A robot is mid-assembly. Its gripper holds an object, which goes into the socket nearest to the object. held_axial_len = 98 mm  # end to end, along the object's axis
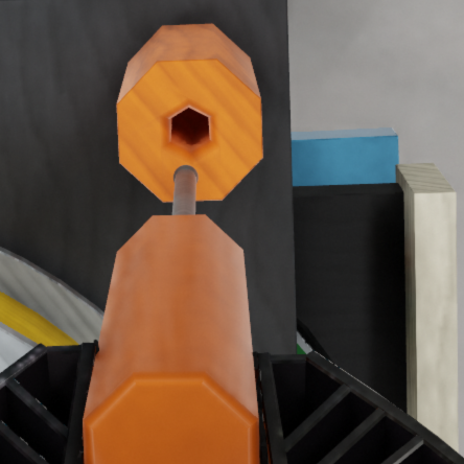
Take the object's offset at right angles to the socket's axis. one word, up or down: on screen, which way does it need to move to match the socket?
up
